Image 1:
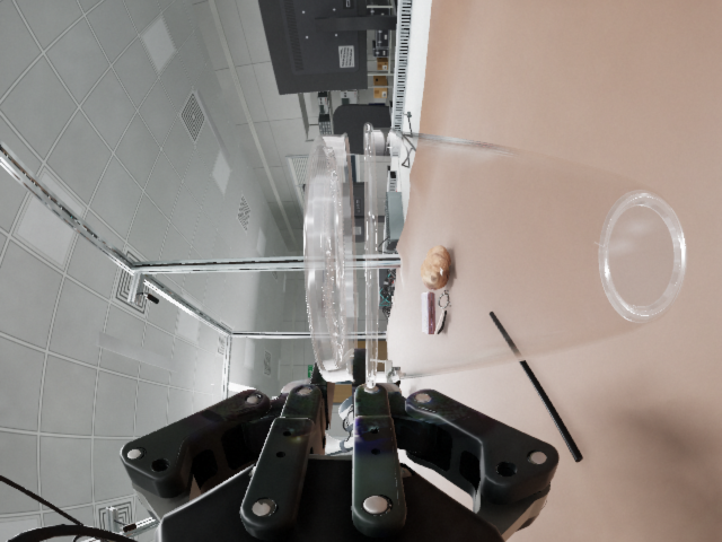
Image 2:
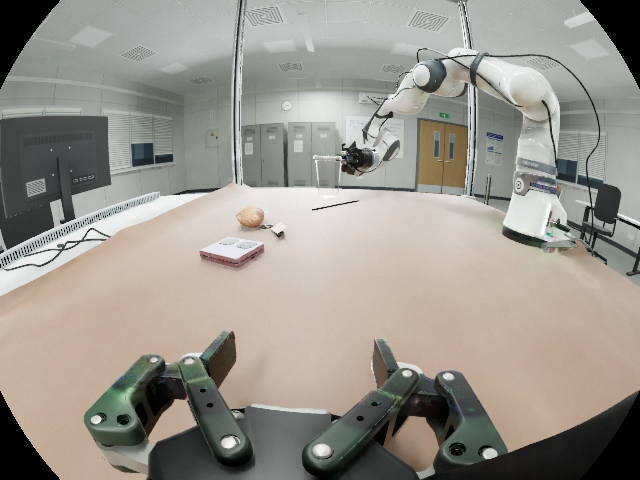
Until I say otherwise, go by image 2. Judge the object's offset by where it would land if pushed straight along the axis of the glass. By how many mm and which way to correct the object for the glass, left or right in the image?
5.0 mm right

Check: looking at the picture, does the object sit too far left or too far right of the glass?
Too far left

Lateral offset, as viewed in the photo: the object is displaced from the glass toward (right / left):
Left

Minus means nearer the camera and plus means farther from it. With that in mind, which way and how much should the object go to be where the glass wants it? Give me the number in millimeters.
+10.0 mm

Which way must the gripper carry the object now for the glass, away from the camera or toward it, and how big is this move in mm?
Away from the camera, 10.0 mm.
